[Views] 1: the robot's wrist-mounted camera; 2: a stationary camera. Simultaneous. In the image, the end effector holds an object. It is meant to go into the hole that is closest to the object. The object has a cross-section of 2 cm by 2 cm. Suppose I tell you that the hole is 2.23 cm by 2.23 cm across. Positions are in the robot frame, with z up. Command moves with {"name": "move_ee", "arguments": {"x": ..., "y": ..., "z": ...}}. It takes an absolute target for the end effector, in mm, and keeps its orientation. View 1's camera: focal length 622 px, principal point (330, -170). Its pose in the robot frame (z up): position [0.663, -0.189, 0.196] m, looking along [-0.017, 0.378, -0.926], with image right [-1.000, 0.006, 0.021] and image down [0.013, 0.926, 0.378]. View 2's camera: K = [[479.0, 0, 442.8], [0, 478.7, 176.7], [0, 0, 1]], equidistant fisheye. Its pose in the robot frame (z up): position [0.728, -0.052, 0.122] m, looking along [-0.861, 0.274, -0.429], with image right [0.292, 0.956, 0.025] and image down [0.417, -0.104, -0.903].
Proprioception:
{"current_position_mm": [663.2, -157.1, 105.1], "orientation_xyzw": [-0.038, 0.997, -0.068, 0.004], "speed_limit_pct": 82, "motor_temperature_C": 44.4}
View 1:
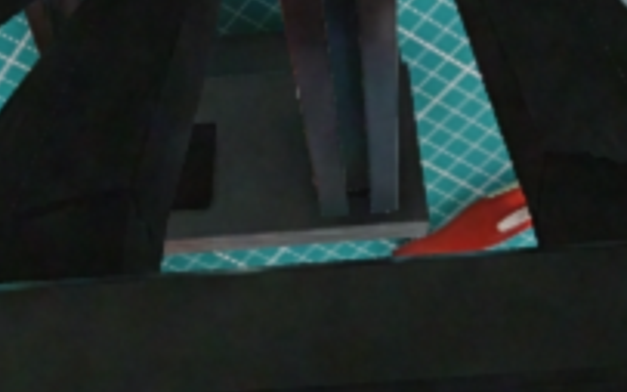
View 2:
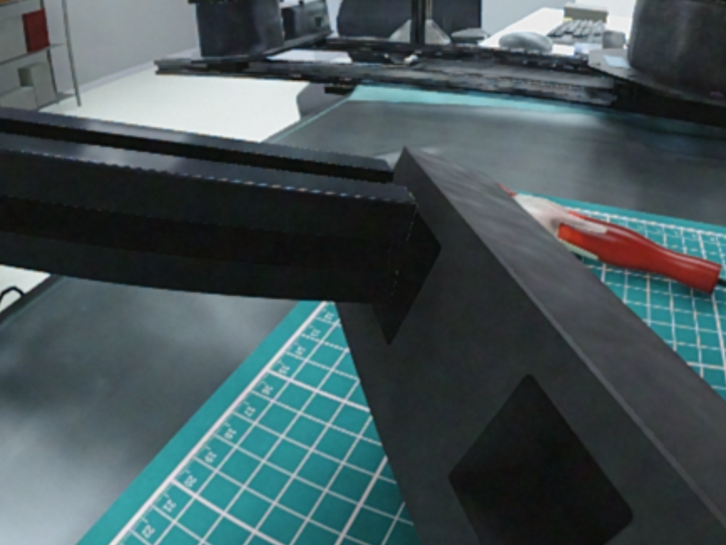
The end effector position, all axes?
[663.2, -157.1, 105.1]
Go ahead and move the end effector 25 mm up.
{"name": "move_ee", "arguments": {"x": 663.2, "y": -157.1, "z": 130.1}}
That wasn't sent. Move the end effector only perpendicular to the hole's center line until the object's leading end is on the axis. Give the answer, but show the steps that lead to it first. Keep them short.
Now at [663.2, -157.1, 105.1]
Move by [1.1, -2.7, -5.7]
x: 663.2 + 1.1 = 664.3
y: -157.1 - 2.7 = -159.8
z: 105.1 - 5.7 = 99.4
So: {"name": "move_ee", "arguments": {"x": 664.3, "y": -159.8, "z": 99.4}}
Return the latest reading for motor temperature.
44.4 C
